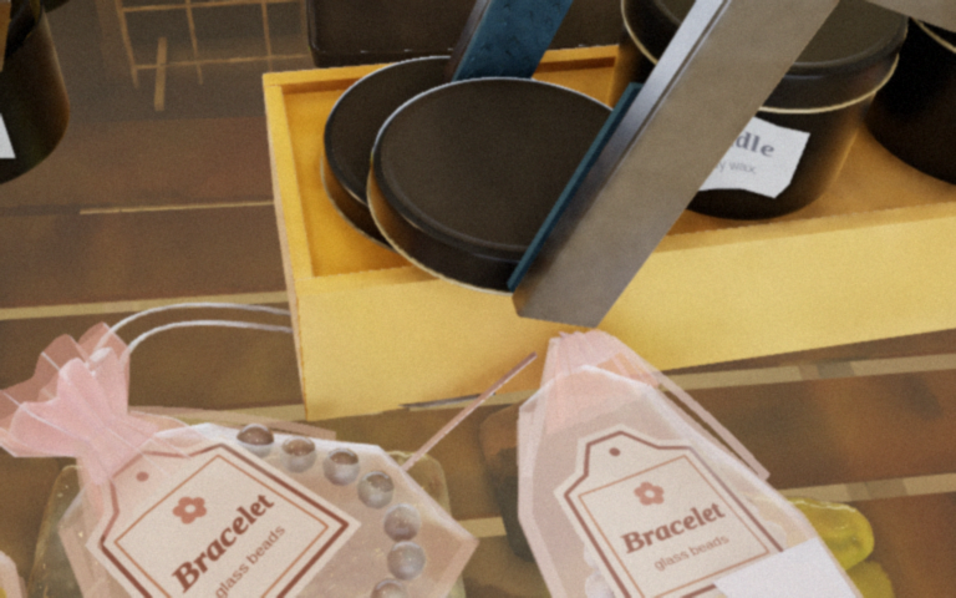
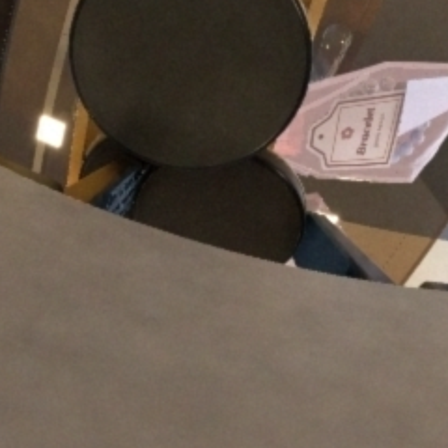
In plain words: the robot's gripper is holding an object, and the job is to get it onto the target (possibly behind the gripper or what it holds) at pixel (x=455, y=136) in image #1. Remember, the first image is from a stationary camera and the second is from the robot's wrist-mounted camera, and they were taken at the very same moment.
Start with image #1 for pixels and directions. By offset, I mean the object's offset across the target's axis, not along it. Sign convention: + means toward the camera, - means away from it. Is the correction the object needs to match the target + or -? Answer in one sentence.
The correction is -.

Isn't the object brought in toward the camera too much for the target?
Yes

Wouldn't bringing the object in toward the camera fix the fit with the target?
No

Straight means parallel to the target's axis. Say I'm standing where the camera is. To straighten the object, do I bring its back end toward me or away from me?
Toward

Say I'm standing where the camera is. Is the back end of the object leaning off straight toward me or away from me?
Away

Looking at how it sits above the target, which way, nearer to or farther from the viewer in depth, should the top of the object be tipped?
Toward the viewer

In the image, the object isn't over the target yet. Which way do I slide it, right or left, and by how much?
Left, 15.1 mm

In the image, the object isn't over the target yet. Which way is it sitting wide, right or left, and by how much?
Right, 15.1 mm

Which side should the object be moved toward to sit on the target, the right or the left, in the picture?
left
